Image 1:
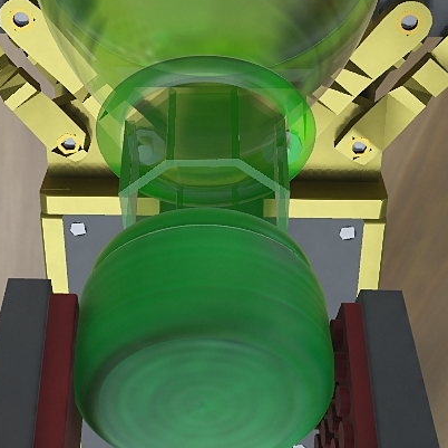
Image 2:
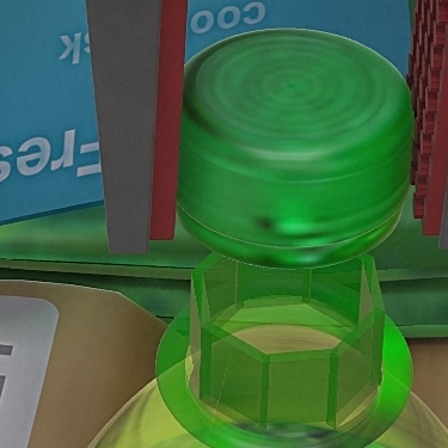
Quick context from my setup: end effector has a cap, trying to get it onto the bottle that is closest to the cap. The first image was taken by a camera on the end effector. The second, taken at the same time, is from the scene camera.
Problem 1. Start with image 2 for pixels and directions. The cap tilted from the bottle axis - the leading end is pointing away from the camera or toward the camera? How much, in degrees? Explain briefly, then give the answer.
If it were straight, the cap would be seen about 44° from end-on
It's seen about 55° from end-on
Its tail end leans 55 - 44 = 11° away from the camera, so its leading end points toward the camera
=> Toward, 11 degrees
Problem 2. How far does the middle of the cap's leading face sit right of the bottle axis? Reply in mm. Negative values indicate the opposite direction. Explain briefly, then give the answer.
Leading end at (287, 202), bottle at (287, 291)
Gap along the axis ≈ 13.4 mm
Pushed straight on, it lands at (283, 278)
Its miss has a component of 4.9 px left
Scale that way ≈ 8.1 px/mm
Offset = 4.9 / 8.1 = 0.6 mm
=> -0.6
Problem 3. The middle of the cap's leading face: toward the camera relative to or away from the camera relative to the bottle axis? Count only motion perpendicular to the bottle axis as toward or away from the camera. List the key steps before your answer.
Image 2: leading end at (287, 202), bottle at (287, 291)
Image 1: leading end at (201, 289), bottle at (204, 214)
Let g be the gap along the axis, d the offset away from image 2's camera, and s the offset to the right in image 2
s ≈ -0.6 mm
In image 2 it looks 10.8 mm out along the axis: 0.69 g + 0.73 d = 10.8
In image 1 it looks 9.3 mm out along the axis: 0.79 g - 0.6 d + 0.09 s = 9.3
Solving: g = 13.4 mm, d = 2.1 mm
=> Away
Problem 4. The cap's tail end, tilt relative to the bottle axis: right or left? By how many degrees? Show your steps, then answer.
Leading end at (287, 202)
10 mm back along its center line: (289, 135)
If it were straight, that would be at (289, 144)
The difference has a component of 0.5 px left
At about 8.33 px/mm, that's 0.5 / 8.33 = 0.1 mm
Its tail end leans asin(0.1 / 10) = 1° that way, so its leading end points right
=> Left, 1 degree
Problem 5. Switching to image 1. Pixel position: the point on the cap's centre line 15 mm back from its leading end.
(203, 389)
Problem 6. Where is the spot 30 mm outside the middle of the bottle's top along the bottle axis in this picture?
(203, 424)
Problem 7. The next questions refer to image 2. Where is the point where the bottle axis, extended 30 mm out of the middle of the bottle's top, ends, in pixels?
(296, 118)
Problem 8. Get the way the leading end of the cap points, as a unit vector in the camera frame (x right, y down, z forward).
[-0.01, 0.81, 0.58]
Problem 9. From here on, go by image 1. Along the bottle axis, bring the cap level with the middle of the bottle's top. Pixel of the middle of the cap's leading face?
(202, 204)
